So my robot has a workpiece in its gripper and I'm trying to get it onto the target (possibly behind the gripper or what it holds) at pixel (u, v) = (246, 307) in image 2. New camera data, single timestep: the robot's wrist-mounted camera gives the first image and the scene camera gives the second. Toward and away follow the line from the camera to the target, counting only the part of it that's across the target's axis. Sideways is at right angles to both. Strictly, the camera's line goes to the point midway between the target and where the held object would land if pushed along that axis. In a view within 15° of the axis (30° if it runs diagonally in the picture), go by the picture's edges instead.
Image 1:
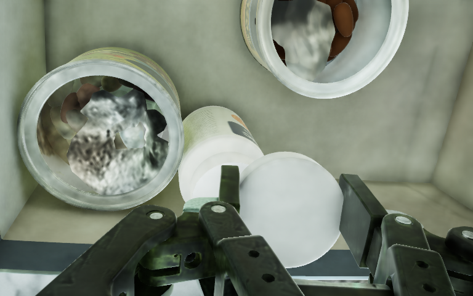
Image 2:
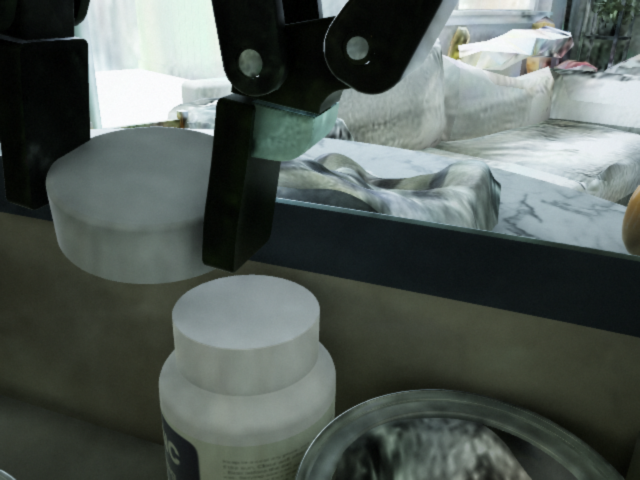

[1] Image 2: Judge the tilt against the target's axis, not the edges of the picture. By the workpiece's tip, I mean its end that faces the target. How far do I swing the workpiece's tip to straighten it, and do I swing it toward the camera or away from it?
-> 14°, toward the camera
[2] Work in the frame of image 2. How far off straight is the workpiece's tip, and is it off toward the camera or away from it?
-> 14°, away from the camera
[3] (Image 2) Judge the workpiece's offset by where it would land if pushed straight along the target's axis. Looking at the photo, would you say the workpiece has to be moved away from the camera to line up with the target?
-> Yes
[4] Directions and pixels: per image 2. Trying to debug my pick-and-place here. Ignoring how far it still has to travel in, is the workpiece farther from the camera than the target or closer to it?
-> Closer
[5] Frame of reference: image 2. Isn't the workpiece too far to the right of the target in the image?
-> No
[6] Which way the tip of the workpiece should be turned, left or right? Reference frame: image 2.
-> It should be turned to the right.
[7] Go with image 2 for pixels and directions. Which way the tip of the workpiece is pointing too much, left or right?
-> It points too much to the left.
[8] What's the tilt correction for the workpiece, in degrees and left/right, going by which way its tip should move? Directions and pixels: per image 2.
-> 2° right
